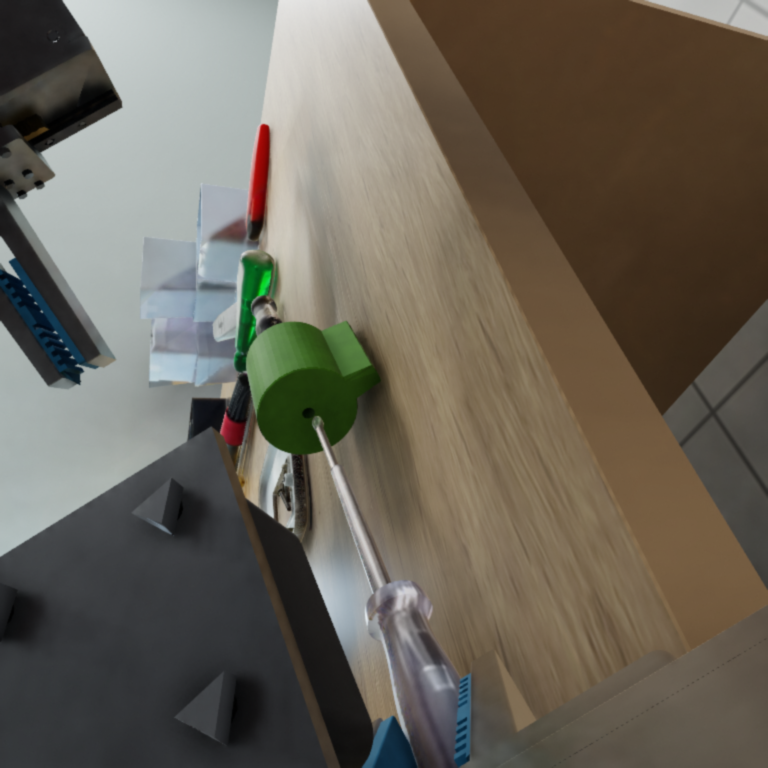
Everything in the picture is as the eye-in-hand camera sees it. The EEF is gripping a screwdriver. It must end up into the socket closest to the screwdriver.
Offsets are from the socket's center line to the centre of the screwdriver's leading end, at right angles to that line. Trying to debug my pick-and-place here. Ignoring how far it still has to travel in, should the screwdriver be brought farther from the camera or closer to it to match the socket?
Farther
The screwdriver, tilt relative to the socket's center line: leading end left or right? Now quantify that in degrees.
Left, 1 degree
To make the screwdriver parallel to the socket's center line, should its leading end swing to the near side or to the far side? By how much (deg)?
Far side, 1 degree
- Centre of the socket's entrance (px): (308, 413)
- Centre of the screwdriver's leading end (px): (316, 419)
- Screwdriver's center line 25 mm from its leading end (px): (331, 457)
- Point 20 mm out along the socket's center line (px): (318, 440)
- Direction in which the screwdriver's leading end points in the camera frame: [-0.29, -0.48, 0.83]
